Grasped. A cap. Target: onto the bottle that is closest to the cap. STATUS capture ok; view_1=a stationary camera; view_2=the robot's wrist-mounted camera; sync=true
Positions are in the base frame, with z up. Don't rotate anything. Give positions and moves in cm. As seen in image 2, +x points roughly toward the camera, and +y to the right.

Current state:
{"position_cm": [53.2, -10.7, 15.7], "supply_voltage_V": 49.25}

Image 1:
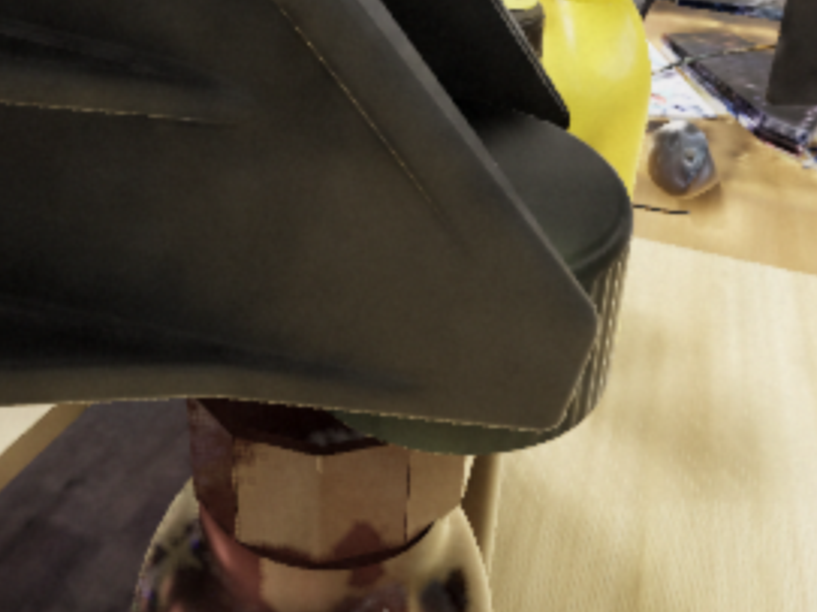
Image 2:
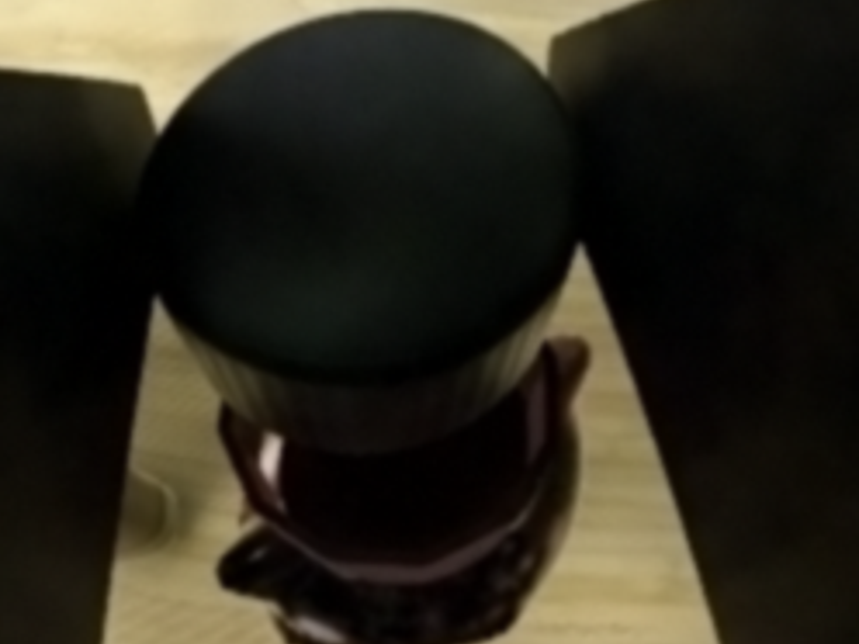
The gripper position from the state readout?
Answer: [53.2, -10.7, 15.7]
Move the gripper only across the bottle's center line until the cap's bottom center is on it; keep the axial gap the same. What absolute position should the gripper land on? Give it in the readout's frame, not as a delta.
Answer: [54.5, -10.6, 15.7]
